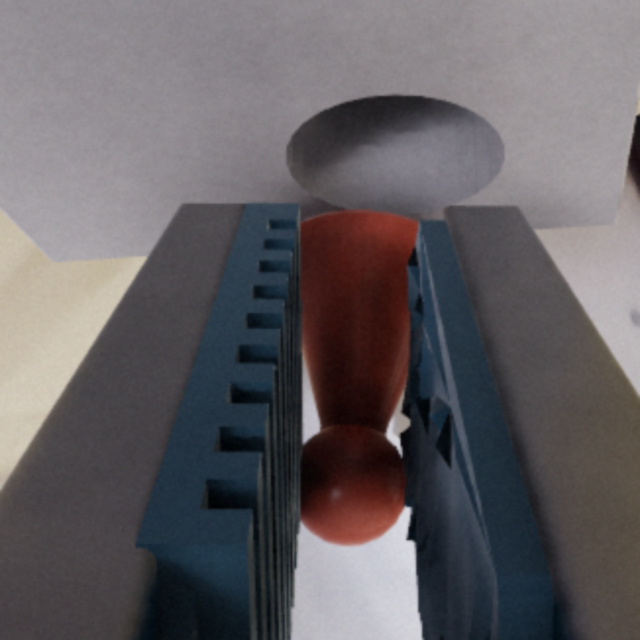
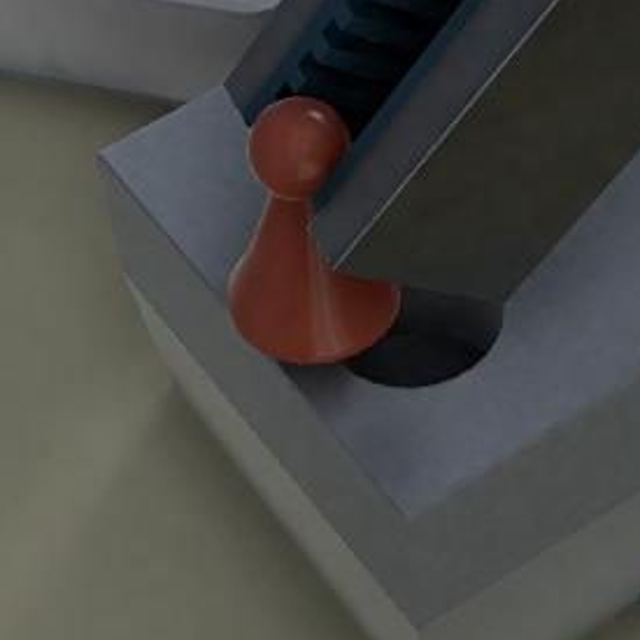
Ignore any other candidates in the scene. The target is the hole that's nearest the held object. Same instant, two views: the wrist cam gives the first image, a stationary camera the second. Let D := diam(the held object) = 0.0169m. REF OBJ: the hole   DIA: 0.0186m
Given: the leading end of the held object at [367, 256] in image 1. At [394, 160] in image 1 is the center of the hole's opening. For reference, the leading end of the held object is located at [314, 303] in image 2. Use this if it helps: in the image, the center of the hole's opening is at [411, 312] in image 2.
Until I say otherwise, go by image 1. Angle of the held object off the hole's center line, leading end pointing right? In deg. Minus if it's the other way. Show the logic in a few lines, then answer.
Leading end at [367, 256]
20 mm back along its center line: [350, 466]
If it were straight, that would be at [367, 470]
The difference has a component of 16.7 px left
At about 12.14 px/mm, that's 16.7 / 12.14 = 1.4 mm
Its rear end leans asin(1.4 / 20) = 4° that way, so its leading end points right
=> 4
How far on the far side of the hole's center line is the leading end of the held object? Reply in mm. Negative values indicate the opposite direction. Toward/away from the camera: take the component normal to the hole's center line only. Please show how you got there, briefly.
Image 1: leading end at [367, 256], hole at [394, 160]
Image 2: leading end at [314, 303], hole at [411, 312]
Let g be the gap along the axis, d the offset away from image 1's camera, and s the offset to the right in image 1
s ≈ -2.5 mm
In image 1 it looks 8.7 mm out along the axis: 0.84 g + 0.54 d + 0.01 s = 8.7
In image 2 it looks -9.4 mm across the axis (right is positive): -0.92 d + 0.38 s = -9.4
Solving: g = 4.5 mm, d = 9.2 mm
=> 9.2
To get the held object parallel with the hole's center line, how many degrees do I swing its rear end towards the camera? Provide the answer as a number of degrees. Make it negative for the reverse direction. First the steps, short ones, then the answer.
Leading end at [367, 256]
20 mm back along its center line: [350, 466]
If it were straight, that would be at [367, 470]
The difference has a component of 3.4 px towards the camera
At about 3.1 px/mm, that's 3.4 / 3.1 = 1.1 mm
Its rear end leans asin(1.1 / 20) = 3° that way, so its leading end points away from the camera
=> -3
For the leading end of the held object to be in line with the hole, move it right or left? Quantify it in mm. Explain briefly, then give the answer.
Leading end at [367, 256], hole at [394, 160]
Gap along the axis ≈ 4.5 mm
Pushed straight in, it lands at [367, 213]
Its miss has a component of 27.5 px left
Scale that way ≈ 11.1 px/mm
Offset = 27.5 / 11.1 = 2.5 mm
=> right, 2.5 mm
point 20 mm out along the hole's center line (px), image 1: [397, 381]
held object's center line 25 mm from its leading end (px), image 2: [296, 121]
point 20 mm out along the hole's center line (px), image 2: [398, 184]
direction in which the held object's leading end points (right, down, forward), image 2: [0.07, 0.66, 0.75]
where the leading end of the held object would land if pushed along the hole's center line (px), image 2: [318, 331]
